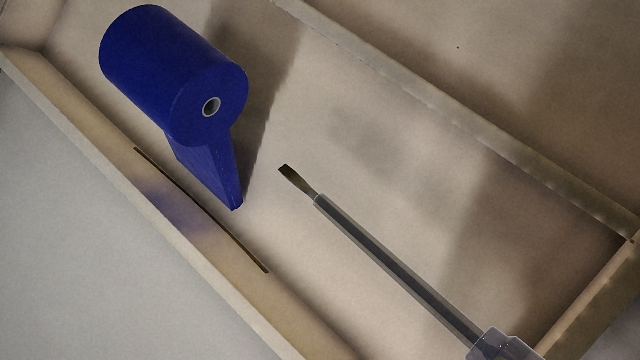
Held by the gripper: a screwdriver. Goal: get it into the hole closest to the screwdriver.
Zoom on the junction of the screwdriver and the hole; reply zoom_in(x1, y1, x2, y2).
zoom_in(160, 50, 410, 300)
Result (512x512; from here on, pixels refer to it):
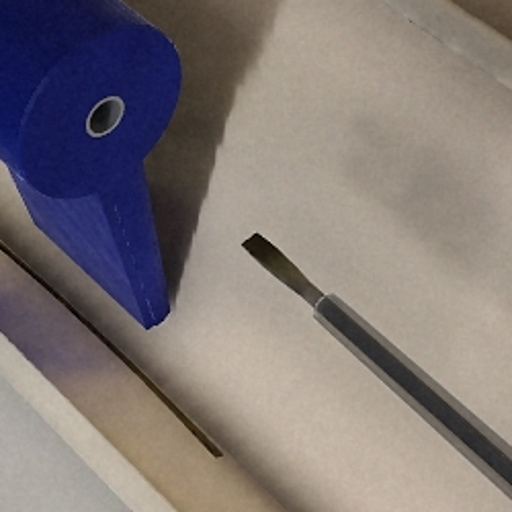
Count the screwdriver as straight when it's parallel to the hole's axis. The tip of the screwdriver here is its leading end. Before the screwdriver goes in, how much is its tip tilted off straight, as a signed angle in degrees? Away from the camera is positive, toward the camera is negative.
+1.8°
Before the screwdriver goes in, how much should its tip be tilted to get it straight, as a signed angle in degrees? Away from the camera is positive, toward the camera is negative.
-1.8°
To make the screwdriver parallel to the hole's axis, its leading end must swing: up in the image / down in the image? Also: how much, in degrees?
Down, 1.3°
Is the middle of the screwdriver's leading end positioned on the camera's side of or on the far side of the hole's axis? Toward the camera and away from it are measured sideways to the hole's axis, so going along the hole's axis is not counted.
Far side
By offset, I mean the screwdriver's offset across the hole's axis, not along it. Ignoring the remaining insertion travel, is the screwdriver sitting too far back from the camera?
Yes.
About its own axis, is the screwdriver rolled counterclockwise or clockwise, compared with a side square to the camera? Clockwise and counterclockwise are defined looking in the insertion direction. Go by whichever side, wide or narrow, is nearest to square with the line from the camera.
Clockwise
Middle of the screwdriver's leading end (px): (249, 238)
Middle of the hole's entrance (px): (105, 116)
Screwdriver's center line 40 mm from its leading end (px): (472, 437)
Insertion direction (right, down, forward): [-0.71, -0.59, 0.39]
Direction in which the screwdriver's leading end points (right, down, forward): [-0.69, -0.60, 0.42]
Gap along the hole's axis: 25.2 mm
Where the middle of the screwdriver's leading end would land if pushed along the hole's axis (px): (128, 136)
